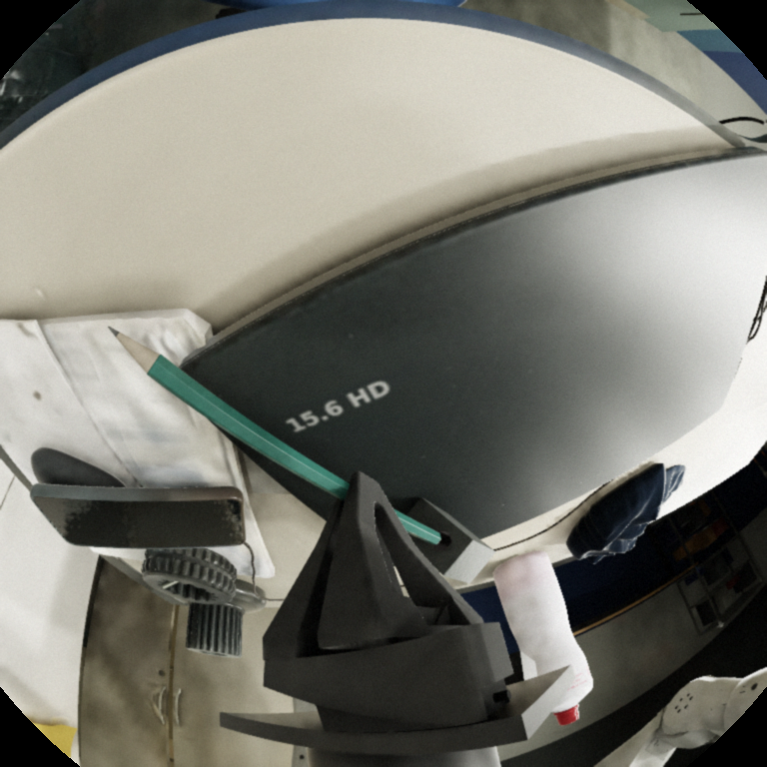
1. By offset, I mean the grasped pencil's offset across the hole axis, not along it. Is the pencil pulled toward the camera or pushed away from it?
pulled

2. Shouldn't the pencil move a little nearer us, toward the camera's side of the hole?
No
